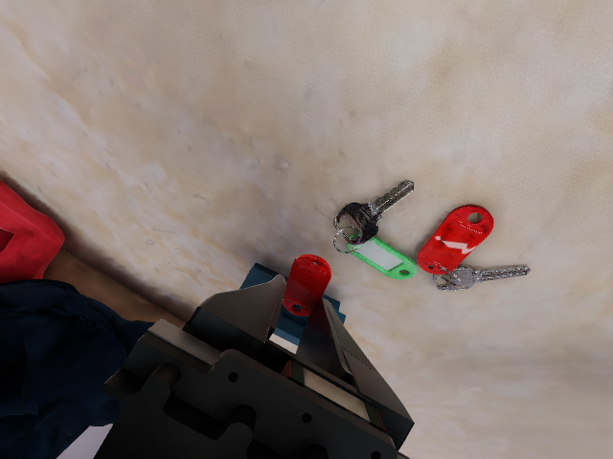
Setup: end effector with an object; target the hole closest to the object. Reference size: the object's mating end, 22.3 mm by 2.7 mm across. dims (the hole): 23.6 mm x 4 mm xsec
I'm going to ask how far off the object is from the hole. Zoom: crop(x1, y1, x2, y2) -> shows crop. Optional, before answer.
crop(220, 240, 350, 370)
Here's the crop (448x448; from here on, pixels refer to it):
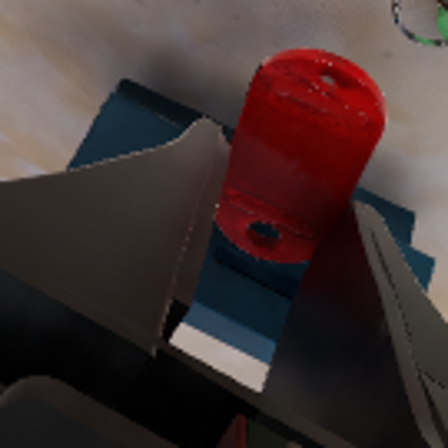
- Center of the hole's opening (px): (271, 278)
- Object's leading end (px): (256, 251)
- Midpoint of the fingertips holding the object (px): (247, 236)
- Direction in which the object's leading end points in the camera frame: [-0.27, 0.77, 0.58]
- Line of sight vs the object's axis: 38°
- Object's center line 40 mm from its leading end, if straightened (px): (330, 184)
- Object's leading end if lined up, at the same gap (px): (286, 266)

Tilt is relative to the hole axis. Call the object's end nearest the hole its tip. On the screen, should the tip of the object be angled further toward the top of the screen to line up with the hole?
Yes

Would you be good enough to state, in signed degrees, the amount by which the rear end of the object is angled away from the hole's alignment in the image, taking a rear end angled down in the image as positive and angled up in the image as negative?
-21°

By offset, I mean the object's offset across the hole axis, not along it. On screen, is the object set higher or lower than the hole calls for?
higher
